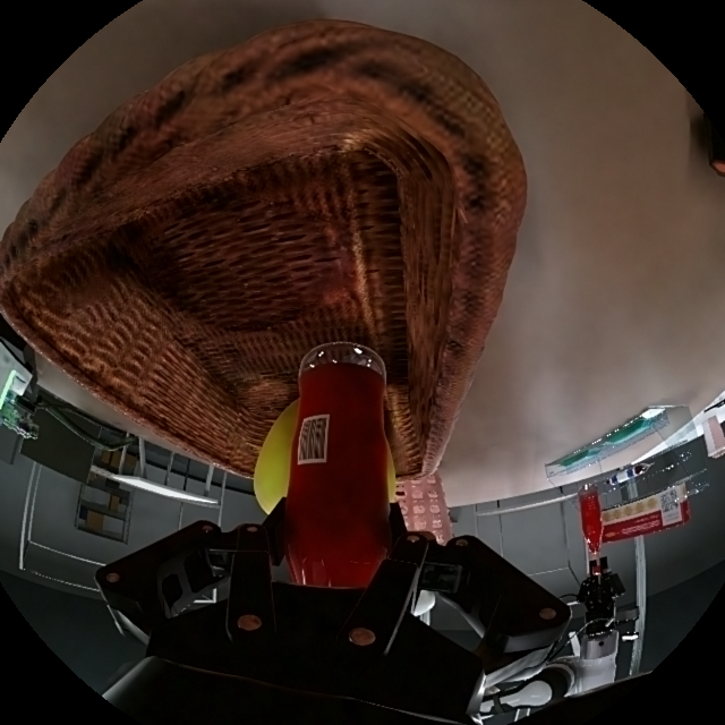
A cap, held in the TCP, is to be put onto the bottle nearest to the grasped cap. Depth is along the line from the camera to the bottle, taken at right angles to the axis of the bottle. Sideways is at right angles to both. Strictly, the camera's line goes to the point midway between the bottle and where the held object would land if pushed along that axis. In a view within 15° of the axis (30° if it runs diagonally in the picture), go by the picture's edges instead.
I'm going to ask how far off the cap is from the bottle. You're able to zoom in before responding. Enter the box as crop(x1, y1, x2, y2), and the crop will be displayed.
crop(540, 520, 660, 640)
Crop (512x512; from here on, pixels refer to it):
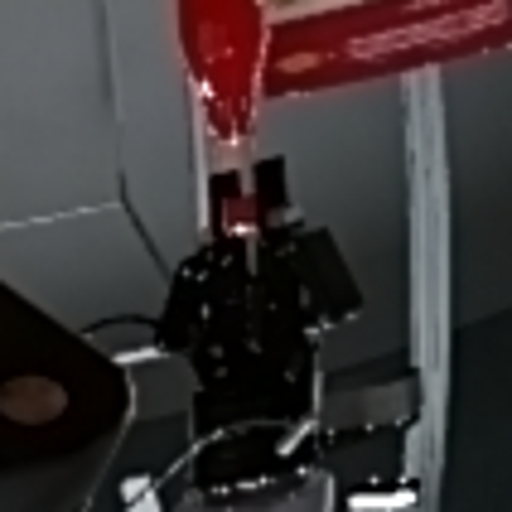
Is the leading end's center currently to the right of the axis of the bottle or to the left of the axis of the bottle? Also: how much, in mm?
Unclear from this view: somewhere between 3.0 mm right and 15.0 mm right. A closer look or another angle would help.
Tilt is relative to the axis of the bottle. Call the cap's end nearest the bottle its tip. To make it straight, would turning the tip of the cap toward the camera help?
Yes
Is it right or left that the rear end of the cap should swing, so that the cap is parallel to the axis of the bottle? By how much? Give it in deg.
3° right
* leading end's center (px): (247, 196)
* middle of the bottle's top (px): (234, 165)
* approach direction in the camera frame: [0.01, -0.84, 0.55]
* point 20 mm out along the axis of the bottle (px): (235, 199)
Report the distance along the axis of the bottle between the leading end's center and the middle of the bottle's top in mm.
Unclear from this far: probably 0 to 43 mm. A closer look would settle it.
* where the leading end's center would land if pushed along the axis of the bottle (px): (245, 164)
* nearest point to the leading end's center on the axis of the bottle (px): (235, 196)
